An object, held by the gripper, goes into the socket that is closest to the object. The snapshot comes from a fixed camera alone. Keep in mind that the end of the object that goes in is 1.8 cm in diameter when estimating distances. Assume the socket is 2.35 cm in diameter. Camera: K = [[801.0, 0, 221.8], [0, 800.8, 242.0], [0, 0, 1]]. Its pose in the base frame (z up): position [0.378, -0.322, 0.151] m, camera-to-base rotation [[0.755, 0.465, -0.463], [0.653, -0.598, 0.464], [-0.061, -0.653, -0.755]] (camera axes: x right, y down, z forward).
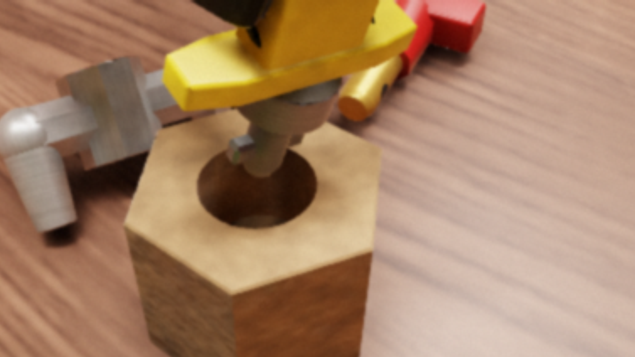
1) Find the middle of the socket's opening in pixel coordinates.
(256, 183)

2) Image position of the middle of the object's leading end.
(258, 166)

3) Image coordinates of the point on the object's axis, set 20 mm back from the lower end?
(283, 90)

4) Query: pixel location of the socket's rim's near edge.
(258, 228)

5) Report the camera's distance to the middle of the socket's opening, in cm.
15.6 cm

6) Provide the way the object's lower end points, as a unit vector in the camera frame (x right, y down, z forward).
[-0.18, 0.58, 0.79]

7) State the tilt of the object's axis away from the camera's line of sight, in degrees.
43.5

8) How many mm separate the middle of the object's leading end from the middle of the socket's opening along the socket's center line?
3.2 mm

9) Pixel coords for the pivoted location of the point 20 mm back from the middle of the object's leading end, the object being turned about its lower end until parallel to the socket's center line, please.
(255, 83)

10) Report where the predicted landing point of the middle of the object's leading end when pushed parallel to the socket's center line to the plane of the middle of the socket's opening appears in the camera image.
(258, 178)

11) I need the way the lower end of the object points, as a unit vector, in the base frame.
[-0.23, -0.10, -0.97]

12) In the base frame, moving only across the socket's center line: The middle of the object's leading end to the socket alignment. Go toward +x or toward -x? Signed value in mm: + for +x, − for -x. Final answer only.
+0.6

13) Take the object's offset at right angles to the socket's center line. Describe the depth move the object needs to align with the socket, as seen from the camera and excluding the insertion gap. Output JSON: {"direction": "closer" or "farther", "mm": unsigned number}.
{"direction": "closer", "mm": 1.5}

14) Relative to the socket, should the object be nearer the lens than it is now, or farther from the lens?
Nearer

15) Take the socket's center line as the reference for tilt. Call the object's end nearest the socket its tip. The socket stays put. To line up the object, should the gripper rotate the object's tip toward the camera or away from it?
Rotate the tip 4.6° toward the camera.

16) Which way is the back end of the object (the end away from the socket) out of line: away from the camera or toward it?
Toward it
